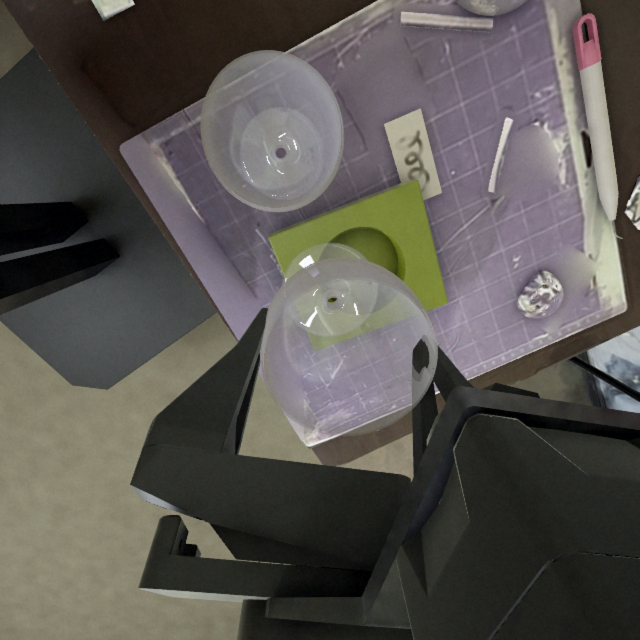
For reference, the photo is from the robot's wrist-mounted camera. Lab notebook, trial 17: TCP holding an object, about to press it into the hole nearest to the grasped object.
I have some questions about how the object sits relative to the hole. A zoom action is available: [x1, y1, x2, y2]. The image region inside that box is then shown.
[200, 170, 460, 430]
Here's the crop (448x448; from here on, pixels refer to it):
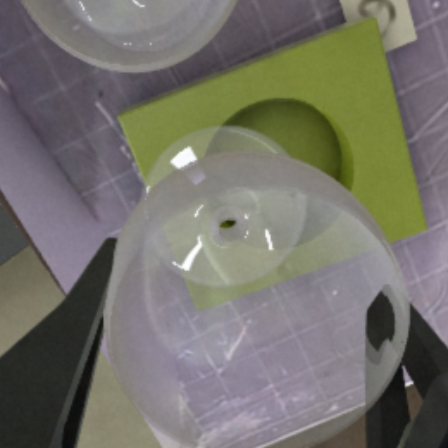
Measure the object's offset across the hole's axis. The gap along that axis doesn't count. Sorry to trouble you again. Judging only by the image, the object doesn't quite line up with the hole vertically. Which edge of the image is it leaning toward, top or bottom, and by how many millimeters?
Bottom, 3.0 mm
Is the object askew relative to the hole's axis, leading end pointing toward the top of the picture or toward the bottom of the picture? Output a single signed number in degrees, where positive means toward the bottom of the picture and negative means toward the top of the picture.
-1
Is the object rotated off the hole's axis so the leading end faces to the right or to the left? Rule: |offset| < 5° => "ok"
ok
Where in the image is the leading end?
(223, 209)
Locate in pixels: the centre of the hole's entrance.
(278, 177)
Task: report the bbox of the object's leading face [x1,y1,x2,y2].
[140, 125, 306, 286]
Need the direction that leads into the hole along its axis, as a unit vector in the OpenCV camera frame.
[-0.06, -0.34, 0.94]
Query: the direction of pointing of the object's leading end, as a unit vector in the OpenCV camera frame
[-0.06, -0.36, 0.93]
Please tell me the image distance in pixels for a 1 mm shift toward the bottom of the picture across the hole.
2.1
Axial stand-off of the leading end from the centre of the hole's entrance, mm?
Hard to tell from this far: about 20 to 50 mm. A closer look would help.
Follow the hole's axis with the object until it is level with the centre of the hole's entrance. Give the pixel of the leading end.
(215, 184)
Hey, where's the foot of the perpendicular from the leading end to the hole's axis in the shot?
(296, 201)
